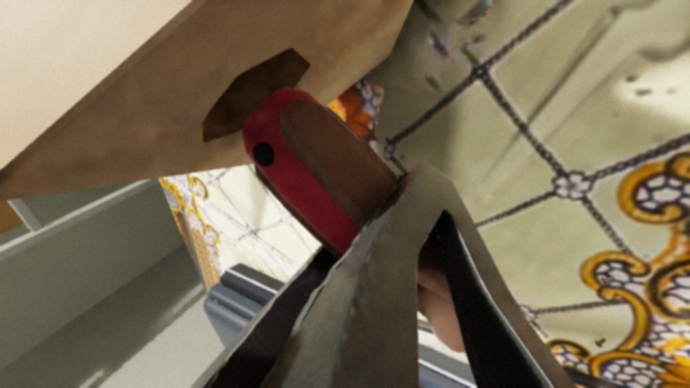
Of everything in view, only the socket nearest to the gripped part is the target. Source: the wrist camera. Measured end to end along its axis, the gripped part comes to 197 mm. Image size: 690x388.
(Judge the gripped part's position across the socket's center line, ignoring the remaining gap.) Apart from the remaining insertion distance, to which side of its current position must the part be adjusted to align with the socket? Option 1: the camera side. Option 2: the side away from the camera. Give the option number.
1
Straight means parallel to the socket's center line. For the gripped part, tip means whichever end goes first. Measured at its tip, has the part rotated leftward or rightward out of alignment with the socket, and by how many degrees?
Leftward, 6°
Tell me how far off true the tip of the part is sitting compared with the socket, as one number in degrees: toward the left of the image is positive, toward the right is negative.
6°
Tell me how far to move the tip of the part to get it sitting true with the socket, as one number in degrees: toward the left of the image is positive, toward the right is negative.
-6°
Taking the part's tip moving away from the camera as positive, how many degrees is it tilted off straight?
2°
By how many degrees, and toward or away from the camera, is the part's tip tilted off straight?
2 degrees, away from the camera.
